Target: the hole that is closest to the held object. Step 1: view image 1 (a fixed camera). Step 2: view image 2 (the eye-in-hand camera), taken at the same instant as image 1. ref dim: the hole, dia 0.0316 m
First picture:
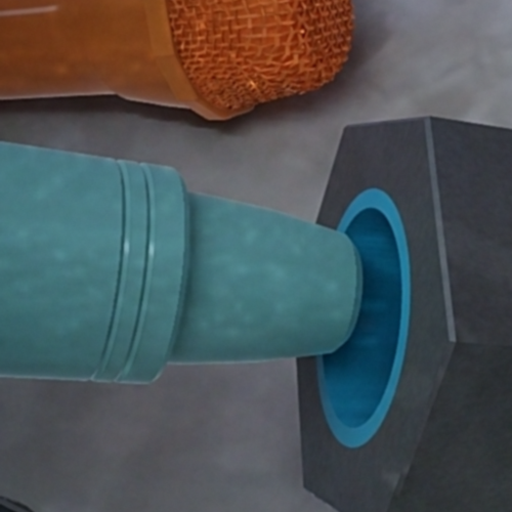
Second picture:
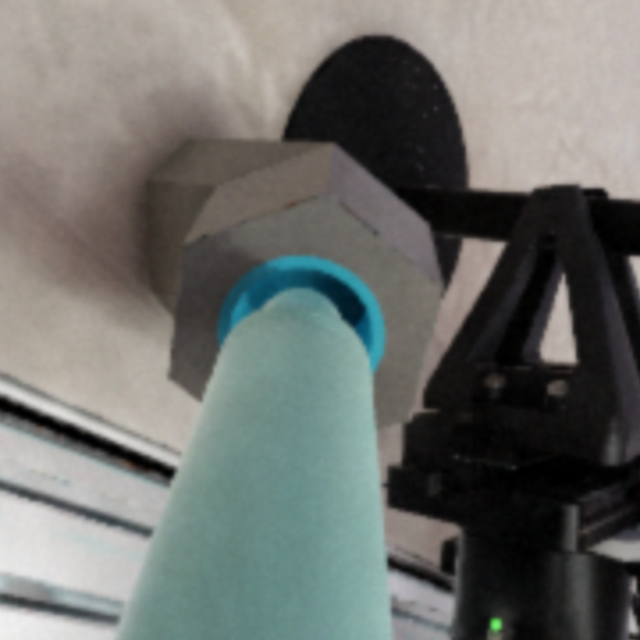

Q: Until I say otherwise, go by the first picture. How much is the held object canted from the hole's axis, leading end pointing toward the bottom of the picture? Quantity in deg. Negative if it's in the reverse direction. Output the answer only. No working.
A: +1
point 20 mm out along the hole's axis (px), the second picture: [294, 374]
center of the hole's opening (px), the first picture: [359, 316]
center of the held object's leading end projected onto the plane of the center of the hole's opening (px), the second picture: [301, 320]
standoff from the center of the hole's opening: 1.8 mm
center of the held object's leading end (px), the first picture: [344, 293]
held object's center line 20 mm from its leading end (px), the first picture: [206, 279]
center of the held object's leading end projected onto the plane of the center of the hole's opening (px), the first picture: [356, 294]
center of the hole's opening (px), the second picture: [300, 336]

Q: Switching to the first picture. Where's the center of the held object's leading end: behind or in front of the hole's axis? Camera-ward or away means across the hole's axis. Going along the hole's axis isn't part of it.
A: behind
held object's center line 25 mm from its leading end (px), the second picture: [293, 370]

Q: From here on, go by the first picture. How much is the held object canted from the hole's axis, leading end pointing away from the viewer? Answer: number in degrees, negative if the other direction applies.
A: 0

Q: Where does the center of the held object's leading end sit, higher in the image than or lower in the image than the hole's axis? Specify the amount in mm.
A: 3.1 mm higher

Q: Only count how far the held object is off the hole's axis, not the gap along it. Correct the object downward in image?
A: Yes
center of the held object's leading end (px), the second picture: [300, 323]
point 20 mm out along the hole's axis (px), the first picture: [221, 305]
